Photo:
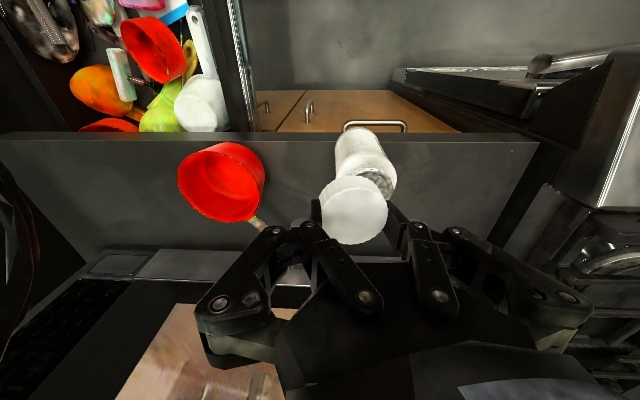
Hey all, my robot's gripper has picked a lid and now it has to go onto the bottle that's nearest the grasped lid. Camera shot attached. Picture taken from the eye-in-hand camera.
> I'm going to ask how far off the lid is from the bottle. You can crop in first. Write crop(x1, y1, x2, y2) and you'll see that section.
crop(250, 110, 430, 290)
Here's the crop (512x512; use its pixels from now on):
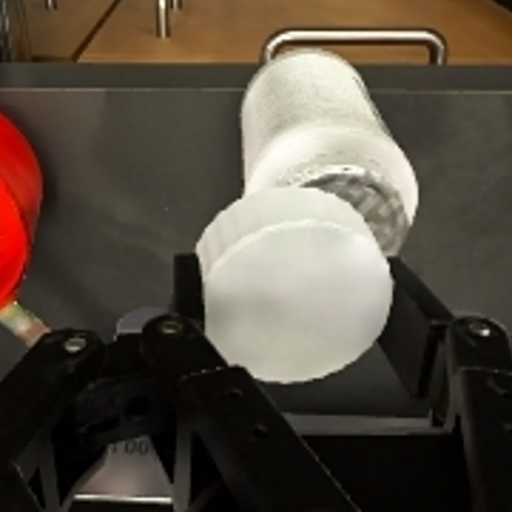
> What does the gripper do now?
Tilt the lid's tail end 6.3° left, pivoting on its leading end. Move the lid 16 mm right and 1 mm closer to the camera. Then push it straight on.
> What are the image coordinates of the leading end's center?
(283, 269)
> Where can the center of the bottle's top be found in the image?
(336, 232)
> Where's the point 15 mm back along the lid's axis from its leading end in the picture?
(293, 300)
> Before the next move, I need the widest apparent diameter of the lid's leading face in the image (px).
187 px
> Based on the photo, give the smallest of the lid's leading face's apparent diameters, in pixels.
154 px
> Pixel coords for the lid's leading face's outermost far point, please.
(298, 339)
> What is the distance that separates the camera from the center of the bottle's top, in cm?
18.2 cm
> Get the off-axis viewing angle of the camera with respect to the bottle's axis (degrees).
32.6°
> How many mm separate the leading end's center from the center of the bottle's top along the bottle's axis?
12 mm
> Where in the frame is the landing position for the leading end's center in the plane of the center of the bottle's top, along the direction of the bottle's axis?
(280, 246)
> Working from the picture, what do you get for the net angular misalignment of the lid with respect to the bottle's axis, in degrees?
6.4°
